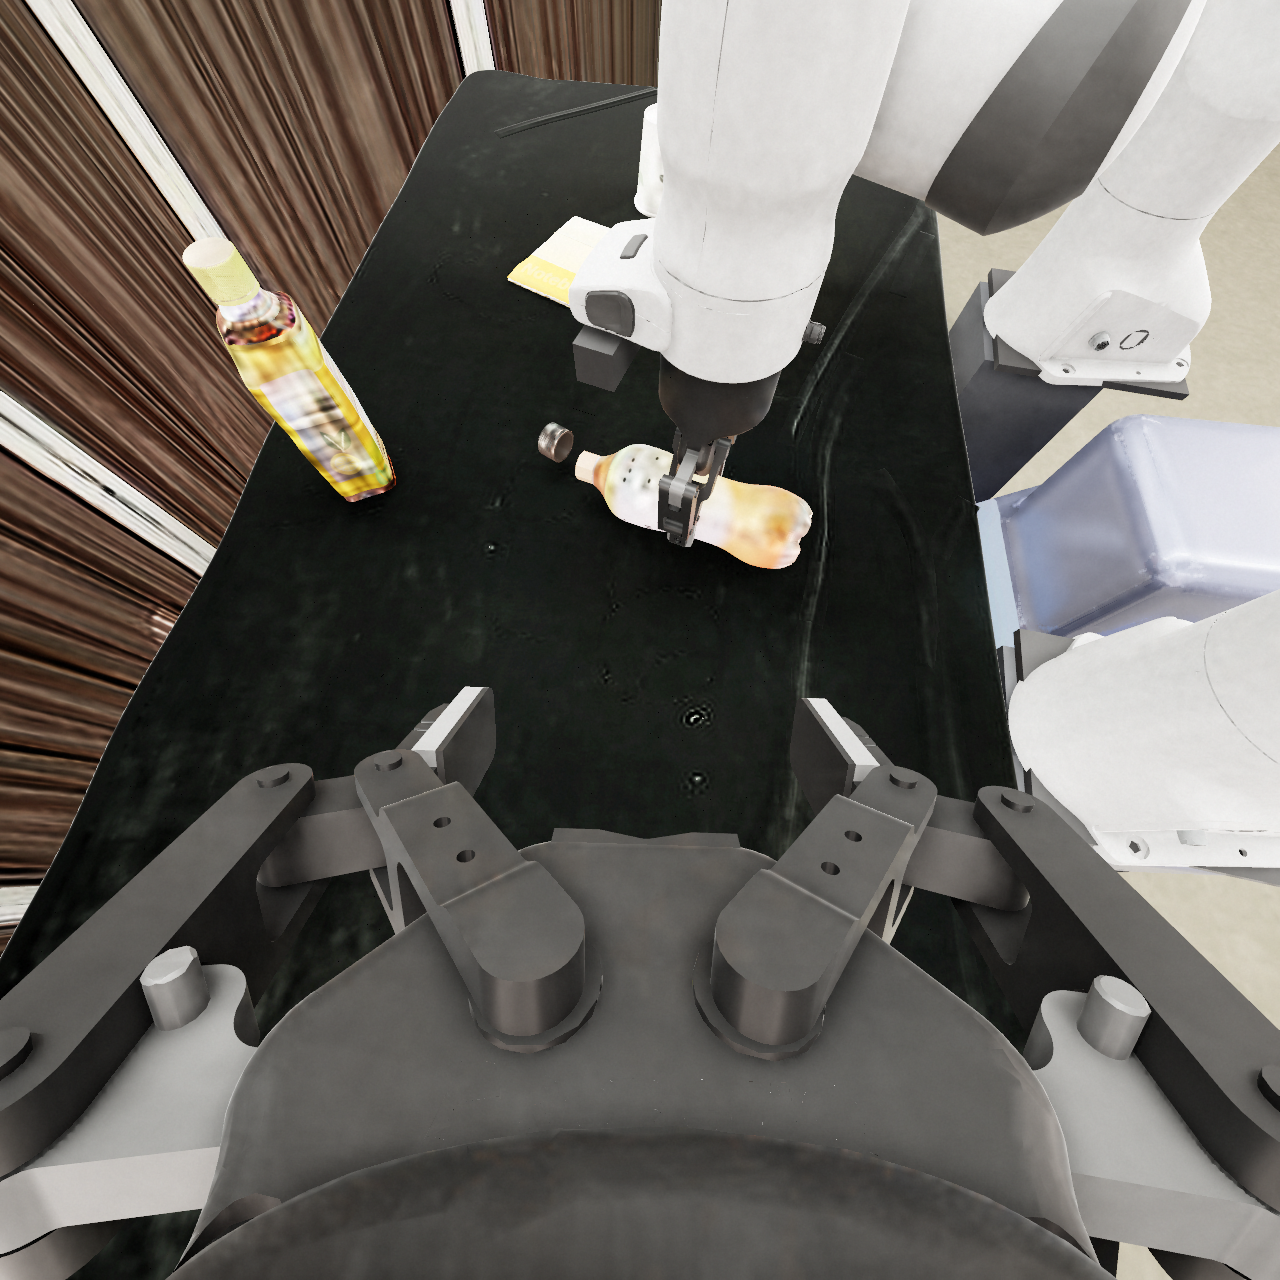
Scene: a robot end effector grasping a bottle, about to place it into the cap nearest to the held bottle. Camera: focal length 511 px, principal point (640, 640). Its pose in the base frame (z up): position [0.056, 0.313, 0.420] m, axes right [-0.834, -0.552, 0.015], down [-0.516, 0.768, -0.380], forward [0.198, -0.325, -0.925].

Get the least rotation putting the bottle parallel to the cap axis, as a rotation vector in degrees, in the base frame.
[0, -1, -11]
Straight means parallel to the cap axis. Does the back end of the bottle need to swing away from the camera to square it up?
No
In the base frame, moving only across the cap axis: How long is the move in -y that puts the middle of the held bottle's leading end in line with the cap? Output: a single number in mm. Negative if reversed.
+13.8
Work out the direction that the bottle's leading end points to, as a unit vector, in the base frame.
[0.98, 0.19, 0.00]
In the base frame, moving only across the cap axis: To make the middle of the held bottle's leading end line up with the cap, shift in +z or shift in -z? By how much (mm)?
-z, 8.7 mm
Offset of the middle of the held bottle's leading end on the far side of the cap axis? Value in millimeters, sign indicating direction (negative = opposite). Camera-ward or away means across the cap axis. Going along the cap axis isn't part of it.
-14.9
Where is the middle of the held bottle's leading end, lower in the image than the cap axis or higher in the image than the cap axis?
lower
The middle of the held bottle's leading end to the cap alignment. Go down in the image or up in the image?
up
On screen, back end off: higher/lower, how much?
Higher, 10°
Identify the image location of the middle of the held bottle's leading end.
(580, 465)
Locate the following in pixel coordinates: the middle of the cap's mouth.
(563, 446)
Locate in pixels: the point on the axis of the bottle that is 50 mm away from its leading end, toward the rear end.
(631, 482)
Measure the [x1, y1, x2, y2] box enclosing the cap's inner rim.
[554, 432, 572, 460]
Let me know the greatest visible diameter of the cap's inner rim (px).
29 px
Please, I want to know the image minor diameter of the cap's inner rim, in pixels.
14 px
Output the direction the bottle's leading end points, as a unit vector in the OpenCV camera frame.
[-0.92, -0.36, 0.13]
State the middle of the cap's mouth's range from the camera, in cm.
51.8 cm
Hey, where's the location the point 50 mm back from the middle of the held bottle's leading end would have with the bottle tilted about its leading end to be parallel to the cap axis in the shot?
(626, 490)
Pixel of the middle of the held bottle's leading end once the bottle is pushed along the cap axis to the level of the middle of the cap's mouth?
(553, 449)
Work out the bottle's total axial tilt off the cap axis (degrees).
11°
